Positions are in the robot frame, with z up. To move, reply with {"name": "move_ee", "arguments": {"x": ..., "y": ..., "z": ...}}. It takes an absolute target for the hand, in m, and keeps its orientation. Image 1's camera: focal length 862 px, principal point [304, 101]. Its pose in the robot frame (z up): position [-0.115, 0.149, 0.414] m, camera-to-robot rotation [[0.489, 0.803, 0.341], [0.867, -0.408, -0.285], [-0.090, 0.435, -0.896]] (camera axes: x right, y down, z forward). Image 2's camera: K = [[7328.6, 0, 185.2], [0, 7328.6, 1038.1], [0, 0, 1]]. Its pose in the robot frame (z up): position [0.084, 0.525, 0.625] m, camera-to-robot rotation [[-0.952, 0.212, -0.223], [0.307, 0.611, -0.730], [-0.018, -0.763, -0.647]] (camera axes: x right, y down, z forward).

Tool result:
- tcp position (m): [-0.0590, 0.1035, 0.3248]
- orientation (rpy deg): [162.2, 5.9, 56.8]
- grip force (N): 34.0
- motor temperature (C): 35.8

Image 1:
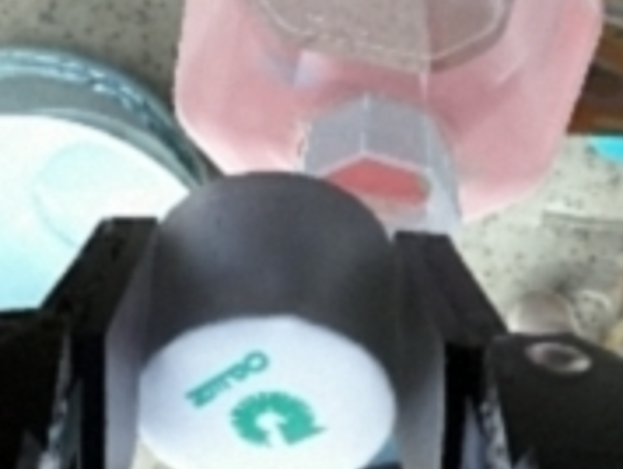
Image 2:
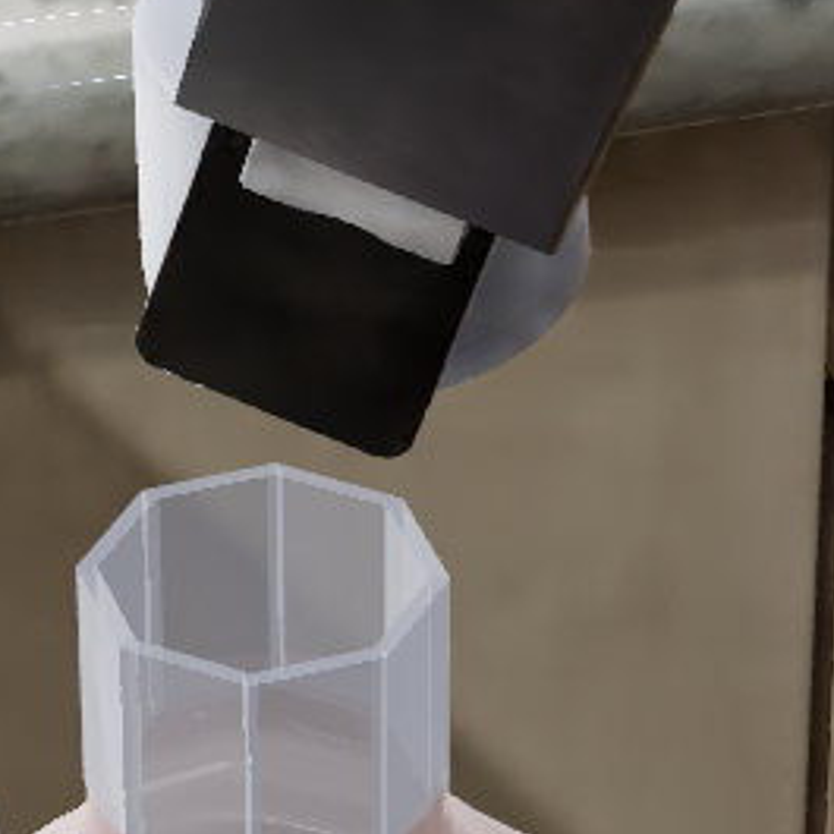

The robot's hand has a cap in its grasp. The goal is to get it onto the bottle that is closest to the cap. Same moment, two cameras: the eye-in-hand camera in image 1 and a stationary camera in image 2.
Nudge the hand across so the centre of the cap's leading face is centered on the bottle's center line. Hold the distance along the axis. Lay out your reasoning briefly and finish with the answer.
Now at [-0.0590, 0.1035, 0.3248]
Move by [0.0112, 0.0087, 0.0000]
x: -0.0590 + 0.0112 = -0.0478
y: 0.1035 + 0.0087 = 0.1122
z: 0.3248 + 0.0000 = 0.3248
Answer: {"name": "move_ee", "arguments": {"x": -0.0478, "y": 0.1122, "z": 0.3248}}
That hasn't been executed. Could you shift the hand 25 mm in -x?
{"name": "move_ee", "arguments": {"x": -0.0840, "y": 0.1035, "z": 0.3248}}
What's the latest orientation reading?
[162.2, 5.9, 56.8]
